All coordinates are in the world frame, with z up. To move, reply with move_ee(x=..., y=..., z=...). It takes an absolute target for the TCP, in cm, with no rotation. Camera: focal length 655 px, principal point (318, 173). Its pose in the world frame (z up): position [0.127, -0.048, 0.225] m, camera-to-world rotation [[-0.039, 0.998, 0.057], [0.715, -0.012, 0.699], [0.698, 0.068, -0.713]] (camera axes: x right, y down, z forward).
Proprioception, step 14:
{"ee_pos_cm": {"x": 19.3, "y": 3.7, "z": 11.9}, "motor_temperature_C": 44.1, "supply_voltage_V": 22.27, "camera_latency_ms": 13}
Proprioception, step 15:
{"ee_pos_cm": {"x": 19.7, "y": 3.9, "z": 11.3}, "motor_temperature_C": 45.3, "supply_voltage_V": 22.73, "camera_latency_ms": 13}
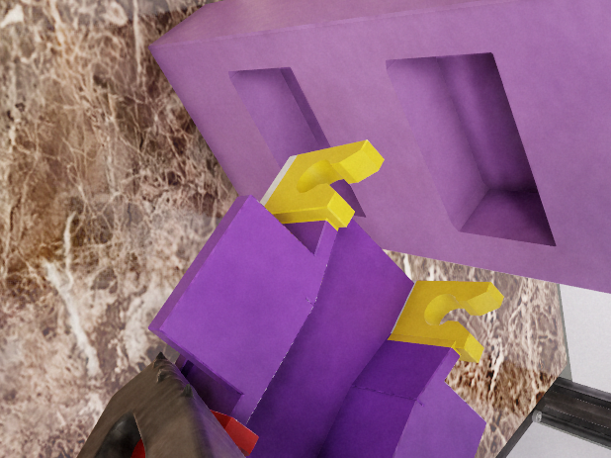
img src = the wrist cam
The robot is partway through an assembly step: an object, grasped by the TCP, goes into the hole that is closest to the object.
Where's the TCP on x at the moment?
19.7
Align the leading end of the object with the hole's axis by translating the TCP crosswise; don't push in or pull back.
move_ee(x=19.9, y=4.0, z=11.6)
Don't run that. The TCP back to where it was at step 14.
move_ee(x=19.3, y=3.7, z=11.9)
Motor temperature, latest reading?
45.3 C
